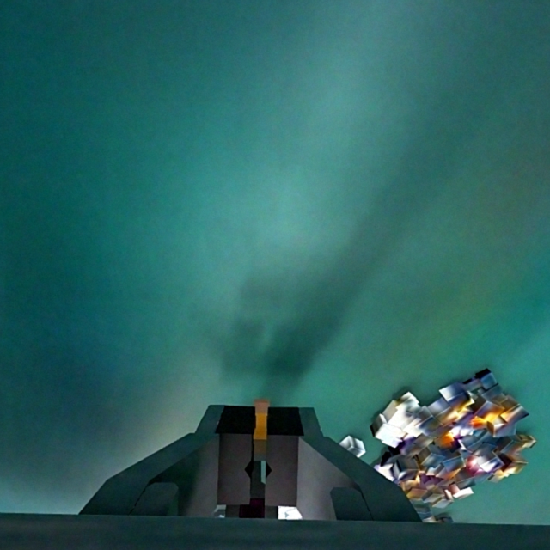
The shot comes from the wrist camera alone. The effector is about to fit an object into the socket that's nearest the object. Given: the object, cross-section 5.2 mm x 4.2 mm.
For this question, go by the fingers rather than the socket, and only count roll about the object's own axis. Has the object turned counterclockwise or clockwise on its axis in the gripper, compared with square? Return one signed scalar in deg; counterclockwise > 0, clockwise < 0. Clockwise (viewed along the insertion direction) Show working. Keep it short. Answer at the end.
Across its leading end, its midline runs from (251, 455) to (268, 455)
Square in the fingers, that would run from (251, 455) to (268, 455)
So it's rolled about 0°
Final answer: 0

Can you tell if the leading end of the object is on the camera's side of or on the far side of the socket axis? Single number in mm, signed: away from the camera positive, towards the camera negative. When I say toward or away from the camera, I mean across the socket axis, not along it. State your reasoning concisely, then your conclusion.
Leading end at (260, 455), socket at (251, 511)
Gap along the axis ≈ 12.1 mm
Pushed straight in, it lands at (258, 476)
Its miss has a component of 35.2 px away from the camera
Scale that way ≈ 3.86 px/mm
Offset = 35.2 / 3.86 = 9.1 mm
Final answer: 9.1

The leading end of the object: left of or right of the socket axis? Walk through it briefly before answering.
Leading end at (260, 455), socket at (251, 511)
Gap along the axis ≈ 12.1 mm
Pushed straight in, it lands at (258, 476)
Its miss has a component of 5.0 px right
Scale that way ≈ 3.15 px/mm
Offset = 5.0 / 3.15 = 1.6 mm
Final answer: Right

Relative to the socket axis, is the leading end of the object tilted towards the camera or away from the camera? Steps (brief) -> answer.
If it were straight, the object would be seen about 28° from end-on
It's seen about 51° from end-on
Its tail end leans 51 - 28 = 23° away from the camera, so its leading end points towards the camera
Final answer: Towards

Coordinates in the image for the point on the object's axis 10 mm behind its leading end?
(261, 424)

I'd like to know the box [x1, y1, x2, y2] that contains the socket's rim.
[240, 500, 262, 523]

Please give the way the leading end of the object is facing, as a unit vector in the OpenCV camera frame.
[-0.03, 1.00, 0.06]

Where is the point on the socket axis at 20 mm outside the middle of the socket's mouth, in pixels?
(253, 474)

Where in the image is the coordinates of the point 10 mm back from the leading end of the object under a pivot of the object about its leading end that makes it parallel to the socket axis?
(261, 435)
